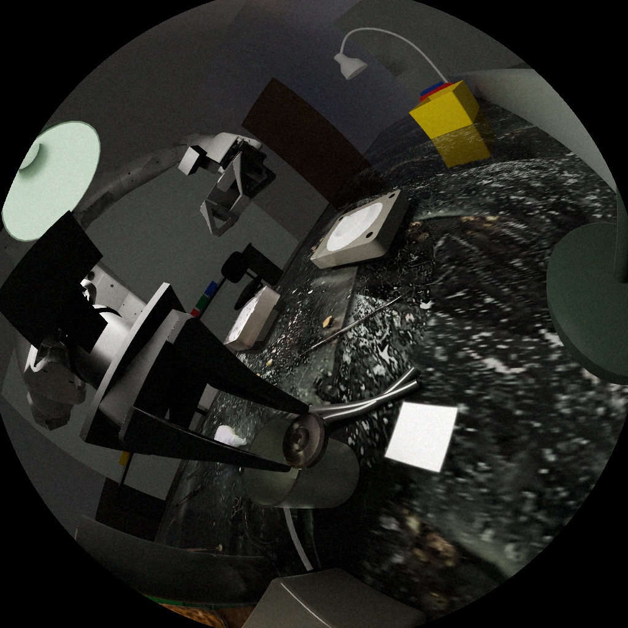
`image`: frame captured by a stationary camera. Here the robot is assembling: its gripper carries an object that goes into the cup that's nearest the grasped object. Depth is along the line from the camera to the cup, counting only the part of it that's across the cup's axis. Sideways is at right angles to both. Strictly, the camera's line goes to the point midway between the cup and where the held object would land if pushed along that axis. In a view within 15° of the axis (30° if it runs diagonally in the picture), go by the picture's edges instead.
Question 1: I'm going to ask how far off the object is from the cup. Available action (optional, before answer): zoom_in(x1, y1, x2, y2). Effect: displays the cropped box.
zoom_in(180, 230, 480, 530)
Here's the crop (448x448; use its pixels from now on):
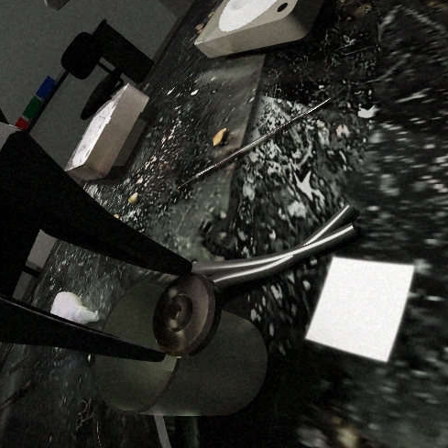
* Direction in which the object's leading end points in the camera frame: [0.71, 0.55, 0.44]
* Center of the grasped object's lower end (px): (190, 316)
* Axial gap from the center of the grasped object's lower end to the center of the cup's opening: 0.5 mm
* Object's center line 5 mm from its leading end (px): (179, 313)
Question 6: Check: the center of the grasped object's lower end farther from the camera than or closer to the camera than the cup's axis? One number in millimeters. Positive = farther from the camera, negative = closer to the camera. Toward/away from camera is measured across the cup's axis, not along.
-29.4
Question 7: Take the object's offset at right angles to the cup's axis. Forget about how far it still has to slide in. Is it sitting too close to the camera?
Yes
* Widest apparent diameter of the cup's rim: 129 px
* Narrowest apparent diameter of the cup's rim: 79 px
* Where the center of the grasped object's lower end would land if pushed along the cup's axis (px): (191, 316)
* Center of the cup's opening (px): (133, 345)
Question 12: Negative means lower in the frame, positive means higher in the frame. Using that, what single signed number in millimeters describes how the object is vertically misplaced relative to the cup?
+17.3 mm
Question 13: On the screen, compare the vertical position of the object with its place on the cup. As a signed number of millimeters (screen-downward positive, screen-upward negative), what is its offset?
-17.3 mm
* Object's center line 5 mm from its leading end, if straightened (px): (179, 313)
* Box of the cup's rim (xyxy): [97, 284, 180, 410]
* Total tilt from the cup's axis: 1°
